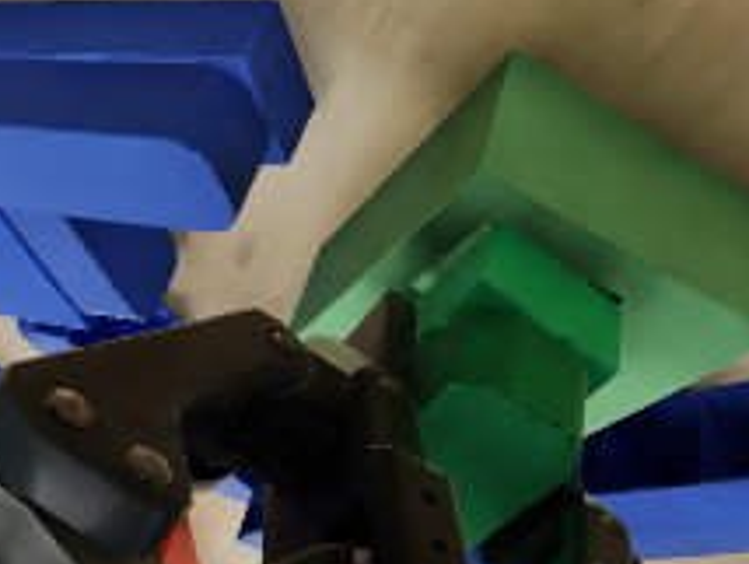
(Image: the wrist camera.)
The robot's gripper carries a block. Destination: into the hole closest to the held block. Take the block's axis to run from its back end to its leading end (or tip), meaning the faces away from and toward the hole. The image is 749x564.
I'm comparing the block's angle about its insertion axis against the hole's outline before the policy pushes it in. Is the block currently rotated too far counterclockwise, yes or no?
No.
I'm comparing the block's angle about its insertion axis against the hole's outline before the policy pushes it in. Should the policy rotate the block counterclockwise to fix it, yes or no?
Yes.
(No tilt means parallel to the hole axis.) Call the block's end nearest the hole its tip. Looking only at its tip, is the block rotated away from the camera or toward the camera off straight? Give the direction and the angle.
Away from the camera, 19°
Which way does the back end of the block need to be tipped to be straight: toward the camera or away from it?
The back end needs to be tipped away from the camera.
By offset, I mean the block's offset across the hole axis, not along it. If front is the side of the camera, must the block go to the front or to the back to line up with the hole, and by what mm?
To the back, 6.5 mm.
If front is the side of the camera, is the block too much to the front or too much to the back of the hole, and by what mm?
Too much to the front, 6.5 mm.
